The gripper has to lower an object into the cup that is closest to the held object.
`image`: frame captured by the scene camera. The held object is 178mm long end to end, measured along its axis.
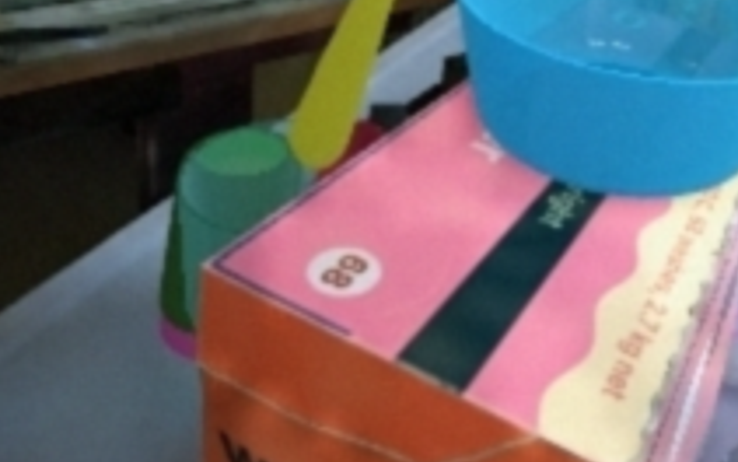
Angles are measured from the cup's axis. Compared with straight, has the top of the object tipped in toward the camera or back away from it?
It has tipped 5.7 degrees back away from the camera.
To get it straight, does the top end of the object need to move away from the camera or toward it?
Toward
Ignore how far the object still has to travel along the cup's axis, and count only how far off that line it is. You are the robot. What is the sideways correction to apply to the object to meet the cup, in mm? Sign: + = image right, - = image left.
-7.6 mm
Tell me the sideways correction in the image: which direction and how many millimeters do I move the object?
Left, 7.6 mm
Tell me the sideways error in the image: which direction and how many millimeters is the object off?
Right, 7.6 mm
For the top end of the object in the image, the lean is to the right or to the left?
right
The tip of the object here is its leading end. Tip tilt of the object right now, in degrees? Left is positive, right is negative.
+14.7°
